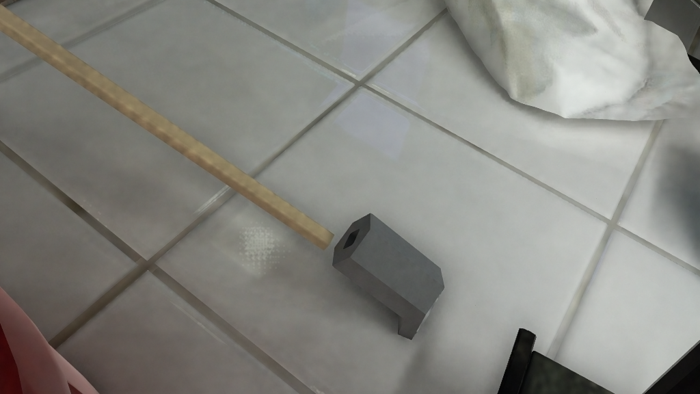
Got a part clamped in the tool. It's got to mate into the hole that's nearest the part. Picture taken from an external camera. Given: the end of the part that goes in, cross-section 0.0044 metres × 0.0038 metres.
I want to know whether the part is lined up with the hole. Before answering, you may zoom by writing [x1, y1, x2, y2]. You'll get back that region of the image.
[230, 150, 380, 300]
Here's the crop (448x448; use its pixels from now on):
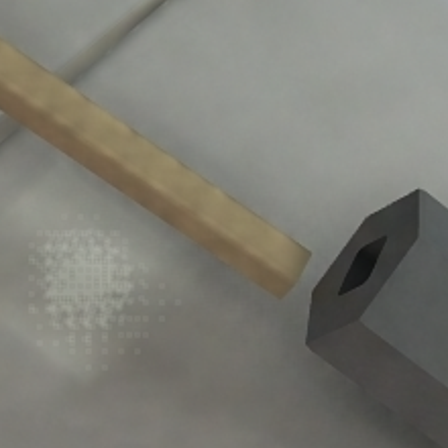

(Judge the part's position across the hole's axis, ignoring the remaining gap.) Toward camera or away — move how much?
8.0 mm toward the camera.

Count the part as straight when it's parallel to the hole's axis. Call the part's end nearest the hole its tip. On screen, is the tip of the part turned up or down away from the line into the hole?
up

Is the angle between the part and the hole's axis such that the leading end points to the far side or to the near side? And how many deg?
Near side, 9°

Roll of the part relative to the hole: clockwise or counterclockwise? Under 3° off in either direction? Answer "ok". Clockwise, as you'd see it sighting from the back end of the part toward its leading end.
Counterclockwise
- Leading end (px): [296, 276]
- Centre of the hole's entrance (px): [362, 265]
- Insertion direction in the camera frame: [0.75, 0.60, 0.27]
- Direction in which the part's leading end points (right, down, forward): [0.81, 0.57, 0.13]
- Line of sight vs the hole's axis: 71°
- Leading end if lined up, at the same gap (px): [347, 253]
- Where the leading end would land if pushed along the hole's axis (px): [310, 287]
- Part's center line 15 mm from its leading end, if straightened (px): [167, 179]
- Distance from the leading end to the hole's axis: 9.1 mm
